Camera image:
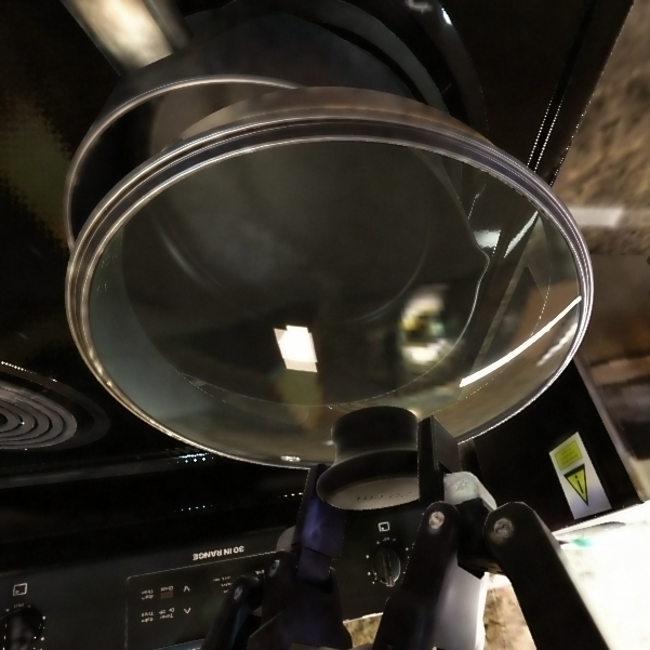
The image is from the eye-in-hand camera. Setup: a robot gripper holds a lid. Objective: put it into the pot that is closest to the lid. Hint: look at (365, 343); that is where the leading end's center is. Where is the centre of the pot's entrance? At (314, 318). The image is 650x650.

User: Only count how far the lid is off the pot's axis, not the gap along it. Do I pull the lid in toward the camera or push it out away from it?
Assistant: Push it out away from the camera, 12.3 mm.

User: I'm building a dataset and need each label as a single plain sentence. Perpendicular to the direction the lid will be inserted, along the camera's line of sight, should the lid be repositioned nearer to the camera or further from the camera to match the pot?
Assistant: It should be repositioned further from the camera.

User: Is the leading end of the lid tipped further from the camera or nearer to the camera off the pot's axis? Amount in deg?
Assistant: 1° further

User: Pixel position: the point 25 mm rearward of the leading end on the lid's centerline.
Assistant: (369, 381)

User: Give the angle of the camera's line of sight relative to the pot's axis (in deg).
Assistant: 44

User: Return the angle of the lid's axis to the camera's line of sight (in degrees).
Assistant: 48

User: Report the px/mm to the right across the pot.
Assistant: 1.7

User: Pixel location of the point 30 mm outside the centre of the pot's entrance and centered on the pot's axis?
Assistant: (316, 356)

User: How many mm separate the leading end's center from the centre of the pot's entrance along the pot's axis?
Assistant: 32.8 mm

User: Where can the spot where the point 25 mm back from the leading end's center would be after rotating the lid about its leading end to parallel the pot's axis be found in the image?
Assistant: (370, 381)
